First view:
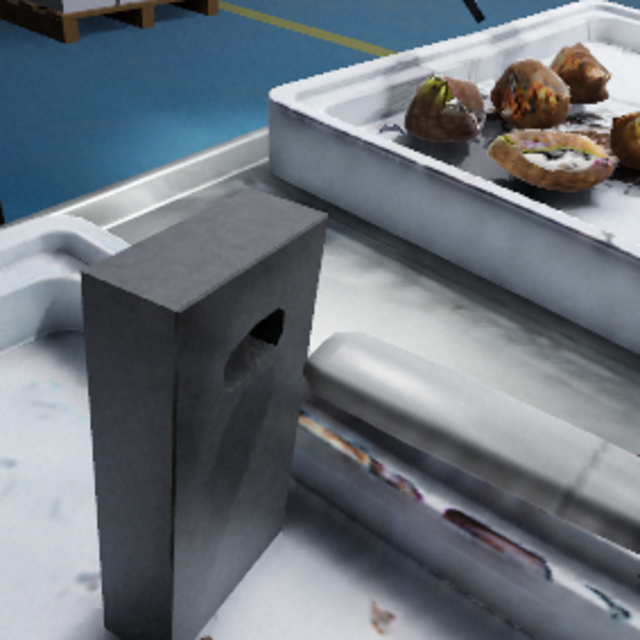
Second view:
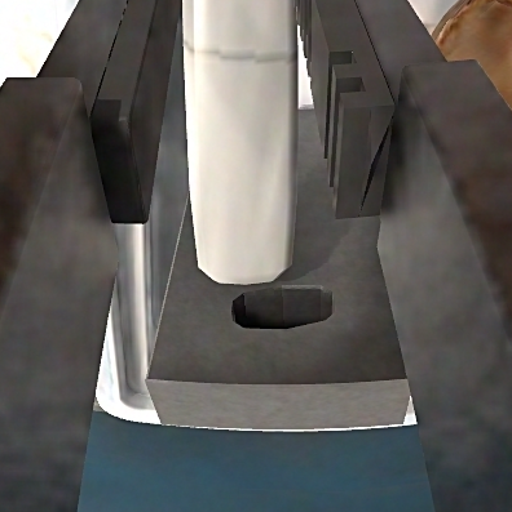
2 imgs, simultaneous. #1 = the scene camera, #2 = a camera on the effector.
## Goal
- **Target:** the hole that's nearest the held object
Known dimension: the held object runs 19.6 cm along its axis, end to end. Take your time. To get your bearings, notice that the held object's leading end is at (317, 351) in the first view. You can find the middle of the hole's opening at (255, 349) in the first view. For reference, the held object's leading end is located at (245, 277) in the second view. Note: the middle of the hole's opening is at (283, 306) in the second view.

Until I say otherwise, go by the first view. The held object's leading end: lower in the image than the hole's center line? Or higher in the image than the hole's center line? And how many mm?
4.6 mm higher
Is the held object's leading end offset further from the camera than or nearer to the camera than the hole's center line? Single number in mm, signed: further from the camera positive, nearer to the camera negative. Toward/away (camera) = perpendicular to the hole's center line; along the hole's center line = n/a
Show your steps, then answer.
The first view: leading end at (317, 351), hole at (255, 349)
The second view: leading end at (245, 277), hole at (283, 306)
Let g be the gap along the axis, d the offset away from the first view's camera, and s the offset downward in the first view
s ≈ -4.6 mm
In the first view it looks 12.2 mm out along the axis: 0.91 g + 0.41 d + 0.01 s = 12.2
In the second view it looks -7.8 mm across the axis (right is positive): -0.75 d + 0.66 s = -7.8
Solving: g = 10.6 mm, d = 6.4 mm
=> 6.4
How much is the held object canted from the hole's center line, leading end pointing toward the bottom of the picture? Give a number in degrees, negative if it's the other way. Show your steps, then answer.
Leading end at (317, 351)
50 mm back along its center line: (542, 460)
If it were straight, that would be at (548, 447)
The difference has a component of 14.3 px toward the bottom of the picture
At about 5.36 px/mm, that's 14.3 / 5.36 = 2.7 mm
Its back end leans asin(2.7 / 50) = 3° that way, so its leading end points toward the top of the picture
=> -3
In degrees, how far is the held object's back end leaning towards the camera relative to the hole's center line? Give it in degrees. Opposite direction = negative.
2
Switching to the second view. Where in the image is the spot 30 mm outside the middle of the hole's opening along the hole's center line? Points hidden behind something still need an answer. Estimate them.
(278, 215)
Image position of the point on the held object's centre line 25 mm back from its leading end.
(244, 192)
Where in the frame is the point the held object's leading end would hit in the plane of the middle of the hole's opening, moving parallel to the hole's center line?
(248, 306)
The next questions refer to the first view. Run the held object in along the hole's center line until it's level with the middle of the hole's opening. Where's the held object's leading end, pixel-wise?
(274, 333)
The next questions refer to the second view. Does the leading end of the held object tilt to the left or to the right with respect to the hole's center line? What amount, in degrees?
4° left
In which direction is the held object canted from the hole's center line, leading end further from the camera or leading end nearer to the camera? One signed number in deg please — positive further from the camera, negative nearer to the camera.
-1
